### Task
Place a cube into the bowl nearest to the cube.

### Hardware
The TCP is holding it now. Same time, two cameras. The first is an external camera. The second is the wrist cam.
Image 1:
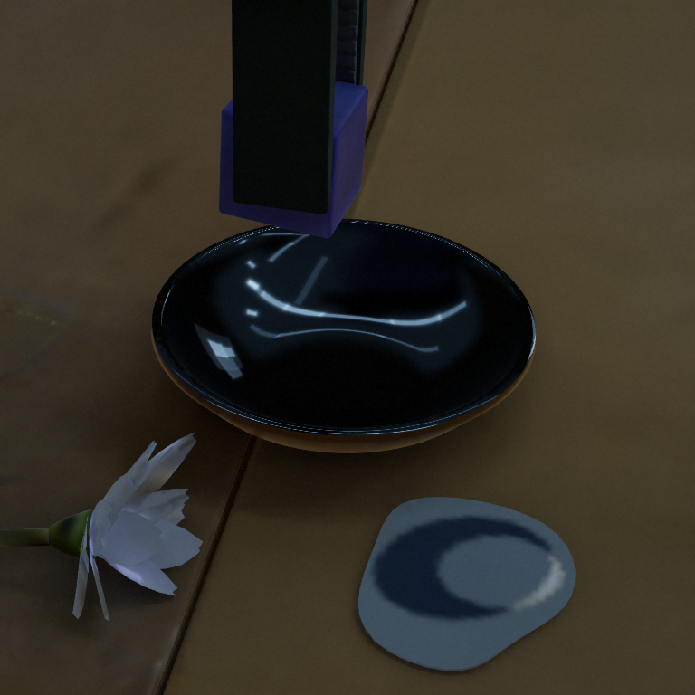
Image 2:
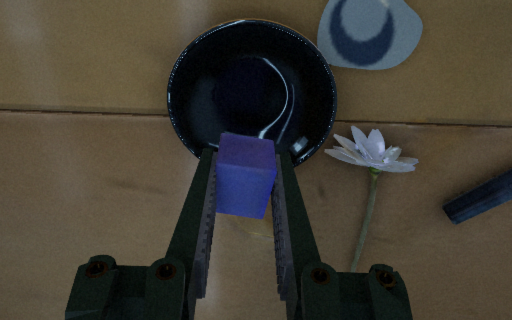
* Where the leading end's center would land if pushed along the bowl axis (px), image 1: (289, 297)
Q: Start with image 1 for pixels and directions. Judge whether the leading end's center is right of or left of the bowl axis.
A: Left
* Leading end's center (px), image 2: (242, 158)
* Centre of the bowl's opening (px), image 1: (344, 317)
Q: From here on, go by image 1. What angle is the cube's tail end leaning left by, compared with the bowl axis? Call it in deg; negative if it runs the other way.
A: 0
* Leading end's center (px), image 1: (293, 201)
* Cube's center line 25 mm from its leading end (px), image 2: (241, 186)
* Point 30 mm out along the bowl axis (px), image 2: (253, 133)
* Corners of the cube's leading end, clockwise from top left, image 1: (258, 164), (366, 189), (329, 240), (217, 214)
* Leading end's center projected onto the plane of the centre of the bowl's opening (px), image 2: (242, 133)
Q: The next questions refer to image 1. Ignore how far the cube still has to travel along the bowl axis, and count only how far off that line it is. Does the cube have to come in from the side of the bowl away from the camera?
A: Yes
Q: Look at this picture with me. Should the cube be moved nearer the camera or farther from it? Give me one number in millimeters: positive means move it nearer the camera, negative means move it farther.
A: +8.0 mm
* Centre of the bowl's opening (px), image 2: (252, 109)
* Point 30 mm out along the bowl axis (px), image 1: (350, 219)
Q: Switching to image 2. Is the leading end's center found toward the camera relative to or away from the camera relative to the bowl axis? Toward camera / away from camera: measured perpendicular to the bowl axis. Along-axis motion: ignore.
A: Away
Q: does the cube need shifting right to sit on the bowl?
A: yes
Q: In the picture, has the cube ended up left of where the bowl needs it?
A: Yes
